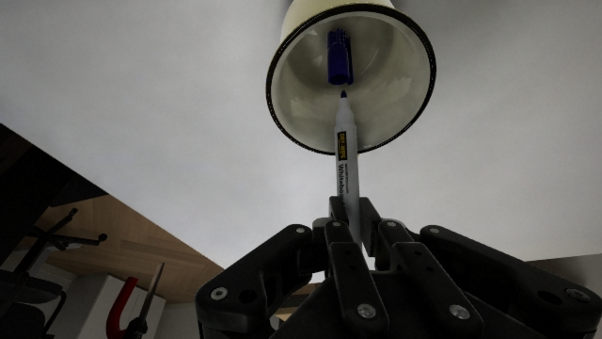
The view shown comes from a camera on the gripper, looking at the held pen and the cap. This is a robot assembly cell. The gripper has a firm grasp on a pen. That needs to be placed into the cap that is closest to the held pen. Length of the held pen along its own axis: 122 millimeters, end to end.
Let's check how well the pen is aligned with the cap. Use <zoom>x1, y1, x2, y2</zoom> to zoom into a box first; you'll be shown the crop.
<zoom>300, 50, 400, 150</zoom>
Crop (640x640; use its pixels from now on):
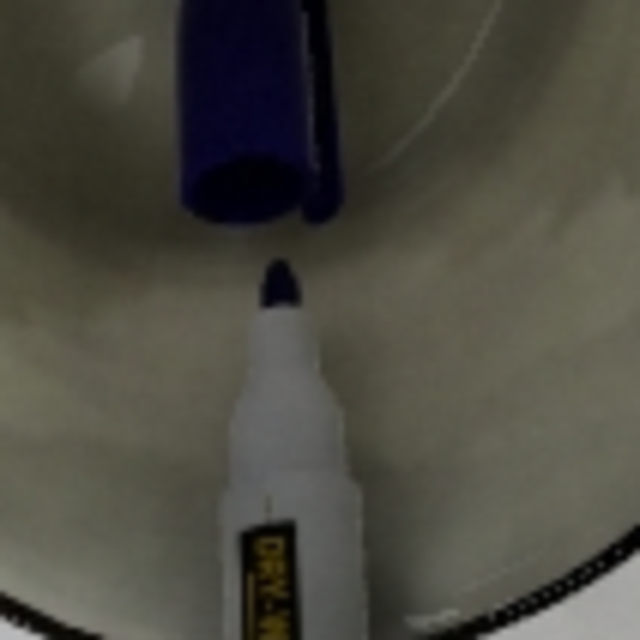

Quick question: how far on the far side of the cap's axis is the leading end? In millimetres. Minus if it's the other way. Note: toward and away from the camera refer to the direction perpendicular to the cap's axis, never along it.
1.9
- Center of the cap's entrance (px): [247, 190]
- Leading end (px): [278, 260]
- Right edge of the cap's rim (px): [306, 184]
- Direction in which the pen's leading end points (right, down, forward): [-0.01, -0.98, 0.21]

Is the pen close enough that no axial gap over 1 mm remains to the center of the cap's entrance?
No
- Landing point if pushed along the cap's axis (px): [275, 196]
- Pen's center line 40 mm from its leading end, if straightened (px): [295, 595]
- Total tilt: 0°
